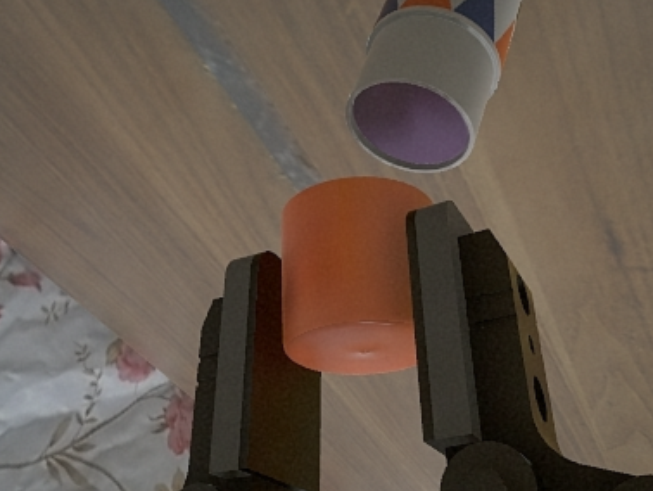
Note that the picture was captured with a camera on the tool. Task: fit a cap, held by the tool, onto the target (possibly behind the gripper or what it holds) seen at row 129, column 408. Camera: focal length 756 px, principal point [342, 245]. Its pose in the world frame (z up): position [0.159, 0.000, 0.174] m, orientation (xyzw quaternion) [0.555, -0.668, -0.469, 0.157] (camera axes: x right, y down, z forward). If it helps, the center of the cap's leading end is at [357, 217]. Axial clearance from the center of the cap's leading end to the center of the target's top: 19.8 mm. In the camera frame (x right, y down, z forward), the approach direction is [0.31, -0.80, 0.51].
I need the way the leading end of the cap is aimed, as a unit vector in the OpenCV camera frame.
[-0.03, -0.89, 0.46]
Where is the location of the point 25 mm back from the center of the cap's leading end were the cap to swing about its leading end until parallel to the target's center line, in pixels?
[310, 340]
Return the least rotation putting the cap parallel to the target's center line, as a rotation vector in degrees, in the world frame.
[-17, 12, 0]
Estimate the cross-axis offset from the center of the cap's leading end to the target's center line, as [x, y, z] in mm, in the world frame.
[1.7, -4.4, 0.0]
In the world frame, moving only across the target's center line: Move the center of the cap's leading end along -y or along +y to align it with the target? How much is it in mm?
-y, 4.4 mm
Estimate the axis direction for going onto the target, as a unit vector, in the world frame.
[0.00, 0.00, -1.00]
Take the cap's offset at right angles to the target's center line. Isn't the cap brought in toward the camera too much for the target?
No
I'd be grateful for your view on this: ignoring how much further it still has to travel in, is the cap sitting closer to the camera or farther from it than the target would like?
farther
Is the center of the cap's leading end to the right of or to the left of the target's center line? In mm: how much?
Left, 2.9 mm
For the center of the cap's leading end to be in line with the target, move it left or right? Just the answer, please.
Right
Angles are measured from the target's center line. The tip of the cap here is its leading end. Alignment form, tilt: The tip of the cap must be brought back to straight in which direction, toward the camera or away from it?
The tip must be brought back 2° away from the camera.
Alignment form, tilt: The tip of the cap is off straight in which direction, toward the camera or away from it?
The tip is off straight by 2° toward the camera.
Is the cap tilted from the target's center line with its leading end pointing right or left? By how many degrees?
Left, 21°
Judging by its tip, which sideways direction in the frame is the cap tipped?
Left
